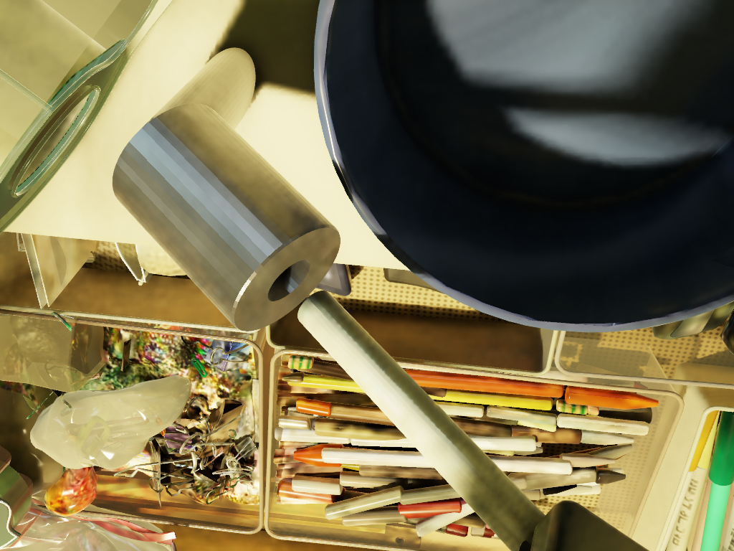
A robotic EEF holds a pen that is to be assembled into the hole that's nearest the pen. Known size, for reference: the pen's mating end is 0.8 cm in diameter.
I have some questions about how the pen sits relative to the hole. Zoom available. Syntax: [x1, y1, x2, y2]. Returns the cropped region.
[230, 200, 430, 400]
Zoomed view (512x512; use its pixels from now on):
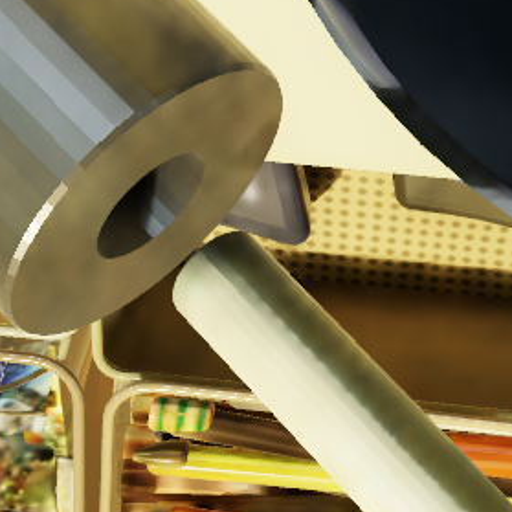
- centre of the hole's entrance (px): (151, 206)
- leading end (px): (211, 268)
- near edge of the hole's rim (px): (132, 186)
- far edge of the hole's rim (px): (169, 224)
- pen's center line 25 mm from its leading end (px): (424, 493)
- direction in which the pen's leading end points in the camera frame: [-0.63, -0.62, 0.46]
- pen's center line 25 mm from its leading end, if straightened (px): (438, 501)
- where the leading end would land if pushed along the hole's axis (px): (161, 218)
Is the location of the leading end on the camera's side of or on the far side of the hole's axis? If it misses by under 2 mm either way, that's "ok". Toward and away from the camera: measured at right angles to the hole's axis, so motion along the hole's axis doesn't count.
far side
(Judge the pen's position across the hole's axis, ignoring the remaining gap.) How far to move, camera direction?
3.3 mm toward the camera.
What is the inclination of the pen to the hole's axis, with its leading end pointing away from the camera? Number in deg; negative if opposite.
9
